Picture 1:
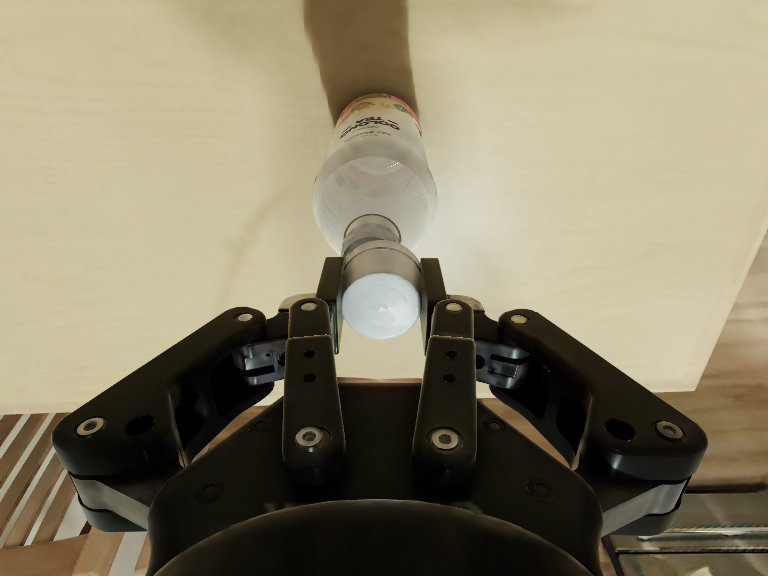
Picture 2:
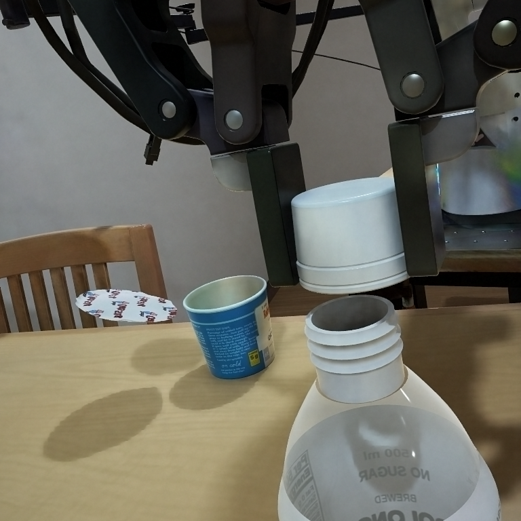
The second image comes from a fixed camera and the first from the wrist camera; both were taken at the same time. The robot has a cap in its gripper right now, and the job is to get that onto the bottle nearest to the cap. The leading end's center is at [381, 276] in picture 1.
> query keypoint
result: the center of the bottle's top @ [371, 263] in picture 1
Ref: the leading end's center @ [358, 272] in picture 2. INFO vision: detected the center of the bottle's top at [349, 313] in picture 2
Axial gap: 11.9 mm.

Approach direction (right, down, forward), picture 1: [0.01, -0.55, 0.84]
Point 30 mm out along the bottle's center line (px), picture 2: [329, 211]
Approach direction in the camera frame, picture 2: [0.22, 0.93, 0.30]
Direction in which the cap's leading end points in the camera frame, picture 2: [0.20, 0.95, 0.26]
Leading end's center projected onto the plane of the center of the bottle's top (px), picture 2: [365, 311]
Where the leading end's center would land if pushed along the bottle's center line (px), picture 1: [382, 262]
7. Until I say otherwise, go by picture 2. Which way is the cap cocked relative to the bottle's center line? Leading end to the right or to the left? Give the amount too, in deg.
Left, 1°
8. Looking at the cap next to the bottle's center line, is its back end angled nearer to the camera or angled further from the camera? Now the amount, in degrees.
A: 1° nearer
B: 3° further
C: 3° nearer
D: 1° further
B
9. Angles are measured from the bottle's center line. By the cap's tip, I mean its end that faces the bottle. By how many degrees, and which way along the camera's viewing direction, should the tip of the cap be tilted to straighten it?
3° away from the camera
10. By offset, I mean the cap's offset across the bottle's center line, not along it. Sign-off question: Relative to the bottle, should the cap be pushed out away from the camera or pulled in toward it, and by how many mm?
Out away from the camera, 1 mm
